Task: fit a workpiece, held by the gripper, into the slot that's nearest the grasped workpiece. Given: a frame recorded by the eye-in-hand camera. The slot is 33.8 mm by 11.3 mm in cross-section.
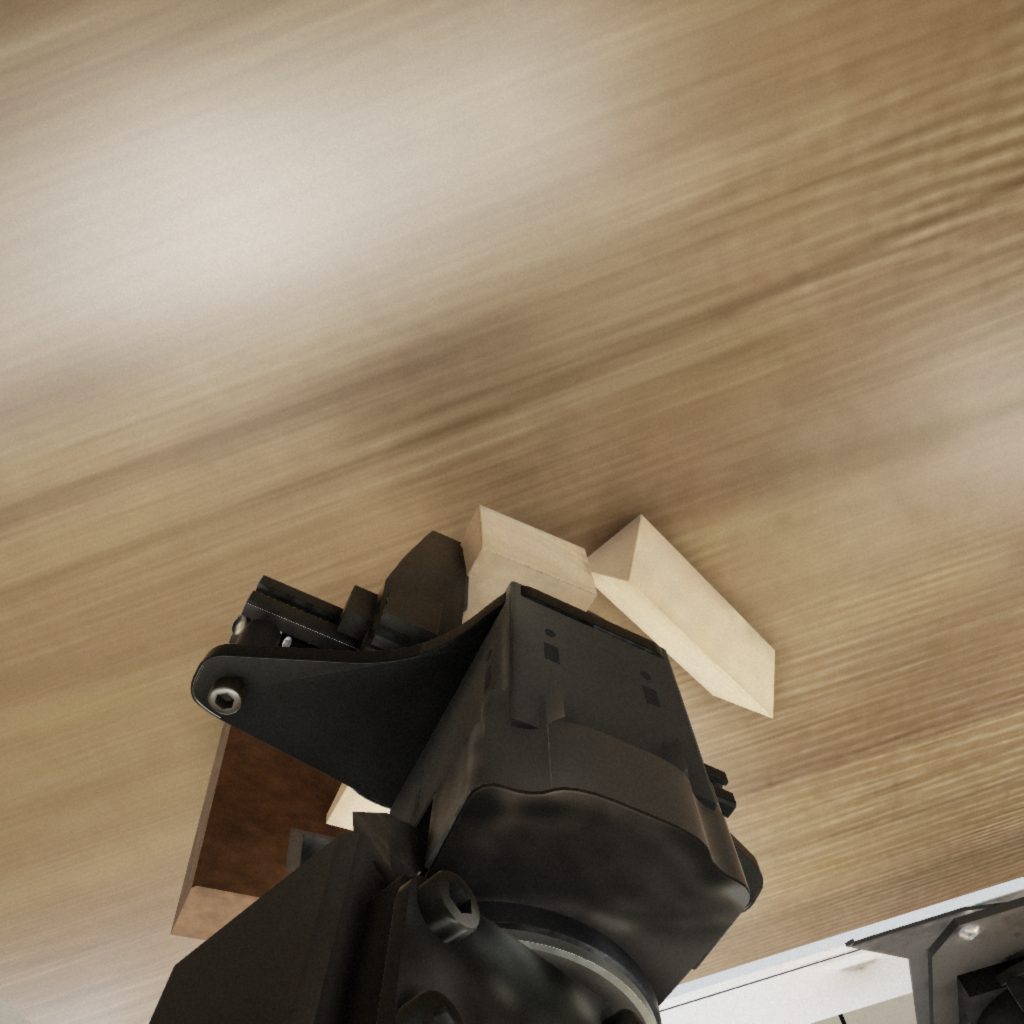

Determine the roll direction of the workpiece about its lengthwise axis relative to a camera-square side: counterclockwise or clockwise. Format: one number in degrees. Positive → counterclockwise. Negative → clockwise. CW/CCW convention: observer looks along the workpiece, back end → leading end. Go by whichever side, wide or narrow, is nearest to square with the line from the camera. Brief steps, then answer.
Across its leading end, its midline runs from (325, 819) to (428, 848)
Square to the camera, that would run from (330, 806) to (425, 862)
So it's rolled about 20° counterclockwise
Final answer: 20
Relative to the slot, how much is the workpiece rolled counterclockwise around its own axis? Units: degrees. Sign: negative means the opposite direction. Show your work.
Across its leading end, its midline runs from (325, 819) to (428, 848)
Matched to the slot, that would run from (325, 821) to (427, 845)
So it's rolled about 3° clockwise
Final answer: -3
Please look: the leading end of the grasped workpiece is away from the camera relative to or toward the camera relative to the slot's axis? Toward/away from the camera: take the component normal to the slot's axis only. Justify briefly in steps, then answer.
Leading end at (377, 834), slot at (361, 864)
Gap along the axis ≈ 15.1 mm
Pushed straight in, it lands at (356, 871)
Its miss has a component of 8.8 px toward the camera
Scale that way ≈ 3.04 px/mm
Offset = 8.8 / 3.04 = 2.9 mm
Final answer: toward
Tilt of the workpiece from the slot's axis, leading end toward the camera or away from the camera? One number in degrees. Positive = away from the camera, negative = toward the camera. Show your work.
If it were straight, the workpiece would be seen about 44° from end-on
It's seen about 48° from end-on
Its back end leans 48 - 44 = 4° away from the camera, so its leading end points toward the camera
Final answer: -4
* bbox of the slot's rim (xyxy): [299, 834, 419, 894]
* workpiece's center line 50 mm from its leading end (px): (459, 688)
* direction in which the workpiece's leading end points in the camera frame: [-0.45, 0.83, 0.33]
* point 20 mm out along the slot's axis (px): (390, 814)
